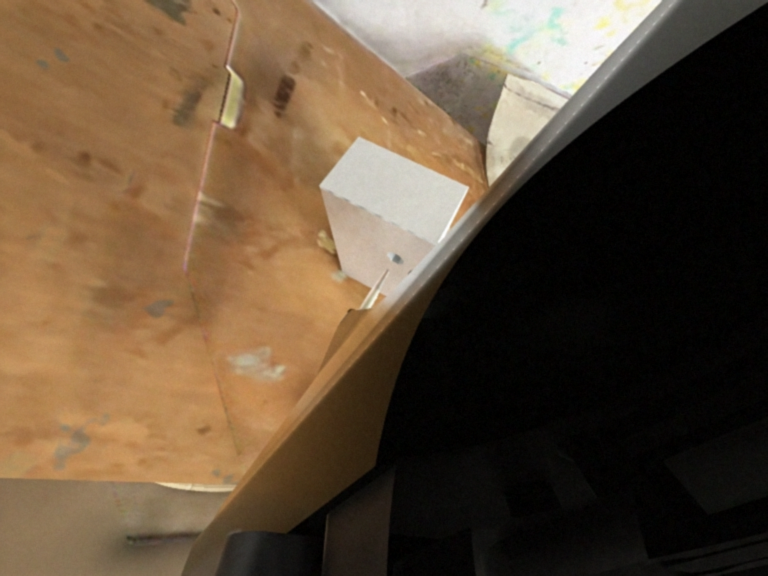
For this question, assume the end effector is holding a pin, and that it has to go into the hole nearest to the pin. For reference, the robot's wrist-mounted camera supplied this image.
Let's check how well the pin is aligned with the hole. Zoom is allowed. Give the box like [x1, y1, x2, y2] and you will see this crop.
[340, 220, 440, 320]
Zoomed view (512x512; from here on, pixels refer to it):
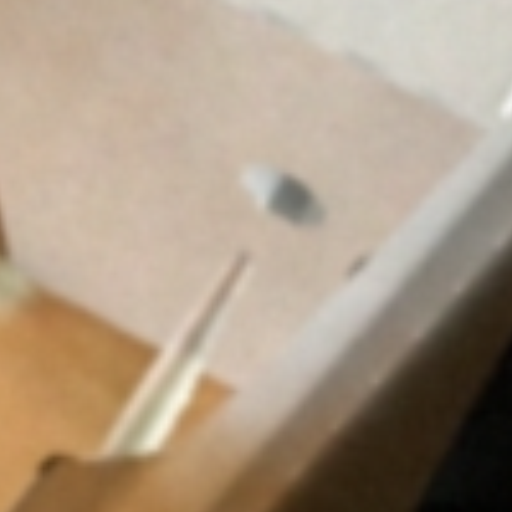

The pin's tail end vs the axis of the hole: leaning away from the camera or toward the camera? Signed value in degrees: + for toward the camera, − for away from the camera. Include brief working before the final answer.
If it were straight, the pin would be seen about 68° from end-on
It's seen about 65° from end-on
Its tail end leans 68 - 65 = 3° toward the camera, so its leading end points away from the camera
Answer: 3

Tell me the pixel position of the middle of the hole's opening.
(283, 196)

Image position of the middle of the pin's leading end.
(247, 251)

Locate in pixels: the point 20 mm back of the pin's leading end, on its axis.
(142, 427)

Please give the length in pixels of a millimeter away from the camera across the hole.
4.4

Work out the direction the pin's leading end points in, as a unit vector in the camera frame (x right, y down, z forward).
[0.47, -0.81, 0.36]

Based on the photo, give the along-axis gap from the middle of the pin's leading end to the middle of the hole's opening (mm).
7.4 mm

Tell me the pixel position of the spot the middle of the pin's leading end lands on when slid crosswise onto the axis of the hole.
(246, 258)

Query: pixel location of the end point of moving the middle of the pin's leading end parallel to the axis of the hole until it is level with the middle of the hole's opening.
(285, 189)

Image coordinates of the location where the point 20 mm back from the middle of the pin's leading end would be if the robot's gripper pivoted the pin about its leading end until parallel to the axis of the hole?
(140, 429)
